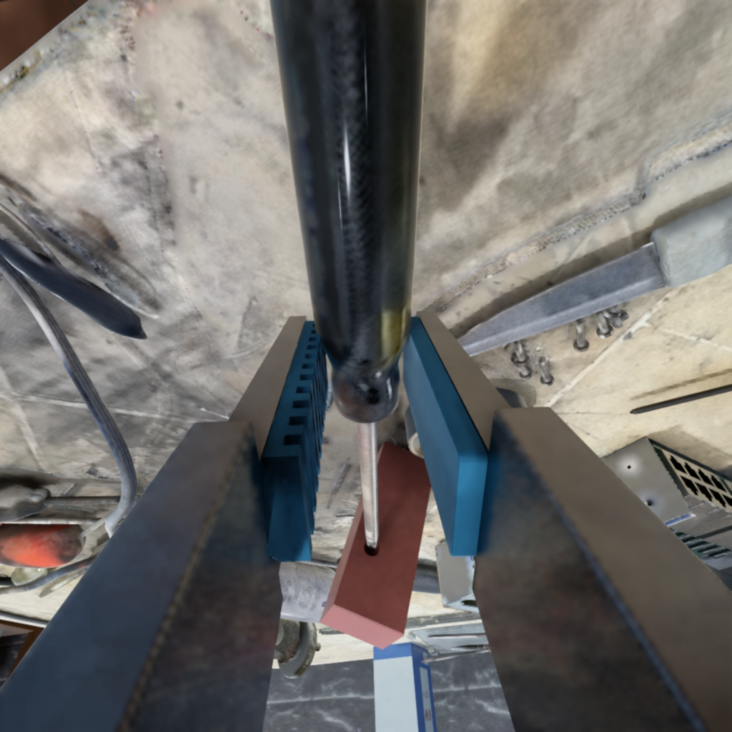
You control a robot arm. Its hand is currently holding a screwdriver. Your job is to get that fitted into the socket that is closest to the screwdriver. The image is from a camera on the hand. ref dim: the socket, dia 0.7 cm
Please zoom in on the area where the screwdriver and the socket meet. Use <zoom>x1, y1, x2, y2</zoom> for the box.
<zoom>330, 490, 430, 590</zoom>
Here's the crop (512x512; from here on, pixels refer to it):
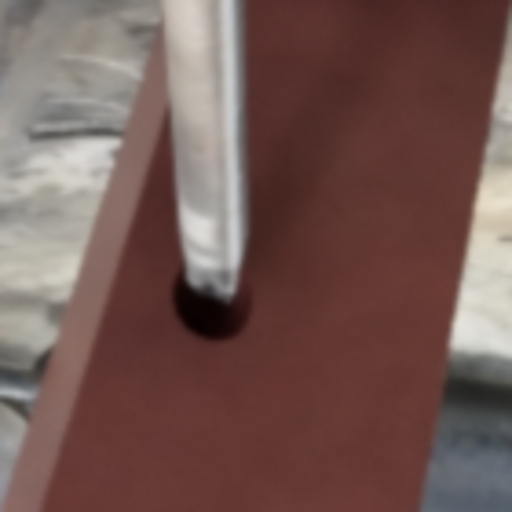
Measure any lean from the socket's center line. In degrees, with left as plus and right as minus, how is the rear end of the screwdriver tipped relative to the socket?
+17°
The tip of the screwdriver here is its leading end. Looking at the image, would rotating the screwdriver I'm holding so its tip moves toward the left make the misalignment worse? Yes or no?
No
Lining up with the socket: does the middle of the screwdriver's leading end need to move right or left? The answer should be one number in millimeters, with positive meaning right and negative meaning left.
0
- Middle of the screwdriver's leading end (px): (217, 290)
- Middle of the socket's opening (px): (212, 297)
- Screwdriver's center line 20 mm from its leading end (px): (213, 194)
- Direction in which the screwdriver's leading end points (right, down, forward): [0.03, 0.69, 0.72]
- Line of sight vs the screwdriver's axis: 19°
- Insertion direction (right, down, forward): [-0.27, 0.67, 0.69]
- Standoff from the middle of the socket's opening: 2 mm
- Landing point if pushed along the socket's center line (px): (209, 300)
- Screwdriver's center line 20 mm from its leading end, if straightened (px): (290, 195)
